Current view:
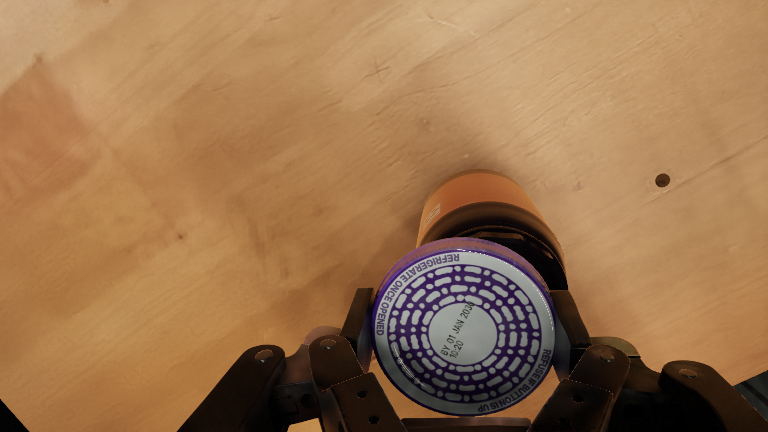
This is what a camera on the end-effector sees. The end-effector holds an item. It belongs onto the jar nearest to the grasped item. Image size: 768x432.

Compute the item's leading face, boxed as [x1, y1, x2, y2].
[372, 237, 555, 403]
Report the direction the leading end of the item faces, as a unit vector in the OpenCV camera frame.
[0.13, -0.25, 0.96]
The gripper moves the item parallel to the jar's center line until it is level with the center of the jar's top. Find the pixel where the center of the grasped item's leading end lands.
(460, 297)
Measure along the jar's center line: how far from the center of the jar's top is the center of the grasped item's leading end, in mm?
23.7 mm
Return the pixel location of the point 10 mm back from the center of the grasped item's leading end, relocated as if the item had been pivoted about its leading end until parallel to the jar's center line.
(462, 337)
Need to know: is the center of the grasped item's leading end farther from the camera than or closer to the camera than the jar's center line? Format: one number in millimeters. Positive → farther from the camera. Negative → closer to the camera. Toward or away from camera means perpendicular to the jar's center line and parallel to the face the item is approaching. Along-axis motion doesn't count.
-5.0
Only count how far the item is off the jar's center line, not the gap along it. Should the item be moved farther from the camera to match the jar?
Yes
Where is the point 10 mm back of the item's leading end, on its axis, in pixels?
(462, 336)
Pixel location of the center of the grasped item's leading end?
(461, 324)
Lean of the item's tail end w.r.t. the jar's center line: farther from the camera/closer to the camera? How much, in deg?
1° closer
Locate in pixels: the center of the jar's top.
(494, 304)
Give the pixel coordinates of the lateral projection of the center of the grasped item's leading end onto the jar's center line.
(500, 332)
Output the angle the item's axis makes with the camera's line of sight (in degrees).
26
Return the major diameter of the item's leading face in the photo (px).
184
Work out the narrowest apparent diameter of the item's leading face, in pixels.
166
